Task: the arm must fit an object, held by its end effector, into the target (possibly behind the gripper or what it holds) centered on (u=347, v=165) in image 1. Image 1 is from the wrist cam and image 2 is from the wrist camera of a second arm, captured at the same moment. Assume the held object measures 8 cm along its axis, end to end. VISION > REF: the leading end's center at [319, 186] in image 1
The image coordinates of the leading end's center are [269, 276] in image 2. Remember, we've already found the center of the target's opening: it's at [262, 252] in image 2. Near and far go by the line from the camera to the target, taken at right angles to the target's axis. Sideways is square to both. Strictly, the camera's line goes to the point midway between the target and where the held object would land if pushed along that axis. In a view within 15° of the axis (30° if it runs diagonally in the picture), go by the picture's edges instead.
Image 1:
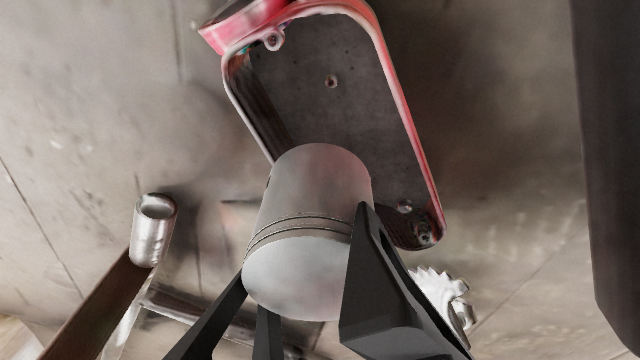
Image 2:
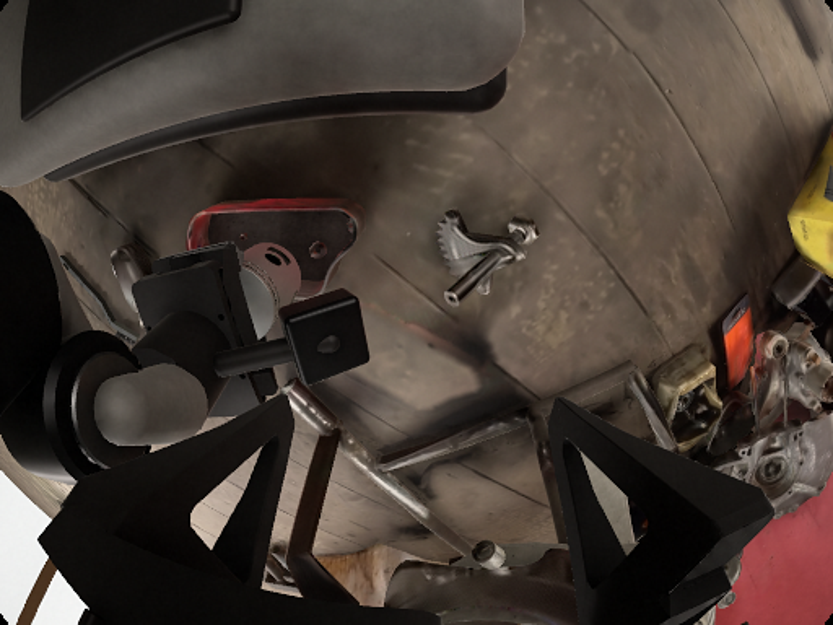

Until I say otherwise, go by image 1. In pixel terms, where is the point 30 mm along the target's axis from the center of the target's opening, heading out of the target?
[345, 197]
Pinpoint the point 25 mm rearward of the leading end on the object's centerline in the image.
[317, 213]
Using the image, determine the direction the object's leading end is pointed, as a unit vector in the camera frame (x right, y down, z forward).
[0.04, -0.61, 0.79]
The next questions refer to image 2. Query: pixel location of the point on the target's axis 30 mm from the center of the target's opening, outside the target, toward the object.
[248, 263]
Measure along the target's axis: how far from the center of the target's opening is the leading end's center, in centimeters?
0.32 cm
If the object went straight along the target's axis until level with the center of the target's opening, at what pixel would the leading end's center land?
[270, 275]
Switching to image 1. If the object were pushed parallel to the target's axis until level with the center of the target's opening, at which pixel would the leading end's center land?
[320, 183]
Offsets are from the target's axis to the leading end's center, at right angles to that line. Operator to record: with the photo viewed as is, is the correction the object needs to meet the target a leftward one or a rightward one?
Rightward
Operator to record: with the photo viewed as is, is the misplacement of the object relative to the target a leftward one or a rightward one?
Leftward
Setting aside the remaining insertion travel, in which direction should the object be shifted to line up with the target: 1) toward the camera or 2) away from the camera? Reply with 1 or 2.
1
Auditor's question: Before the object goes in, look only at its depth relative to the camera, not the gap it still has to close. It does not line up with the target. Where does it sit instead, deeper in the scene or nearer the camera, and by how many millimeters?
Deeper in the scene, 17.0 mm
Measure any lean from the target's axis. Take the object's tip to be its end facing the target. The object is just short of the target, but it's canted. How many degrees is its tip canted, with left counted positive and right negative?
+3°
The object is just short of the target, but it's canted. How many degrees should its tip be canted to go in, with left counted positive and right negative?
-3°
